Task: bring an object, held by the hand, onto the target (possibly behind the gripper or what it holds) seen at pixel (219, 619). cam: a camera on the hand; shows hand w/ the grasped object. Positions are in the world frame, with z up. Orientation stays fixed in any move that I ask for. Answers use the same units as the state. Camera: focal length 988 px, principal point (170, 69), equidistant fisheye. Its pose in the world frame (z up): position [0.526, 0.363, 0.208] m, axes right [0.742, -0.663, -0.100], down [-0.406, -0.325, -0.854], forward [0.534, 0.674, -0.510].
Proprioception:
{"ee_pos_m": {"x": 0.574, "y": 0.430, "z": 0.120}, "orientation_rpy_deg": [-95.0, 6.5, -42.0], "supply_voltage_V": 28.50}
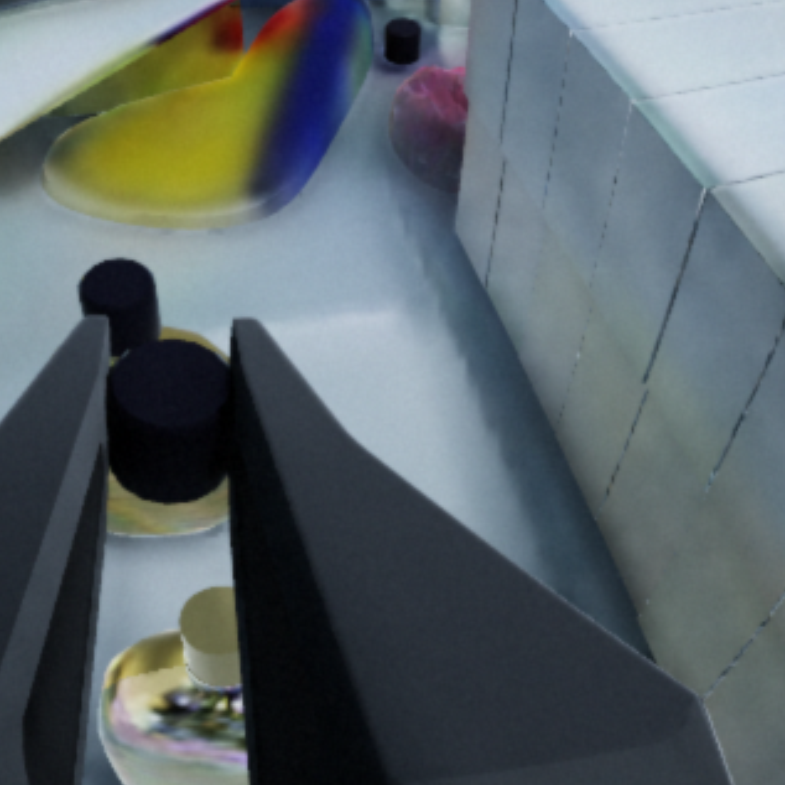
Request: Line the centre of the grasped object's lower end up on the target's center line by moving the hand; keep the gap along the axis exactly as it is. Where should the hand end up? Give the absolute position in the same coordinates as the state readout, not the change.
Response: {"x": 0.573, "y": 0.423, "z": 0.120}
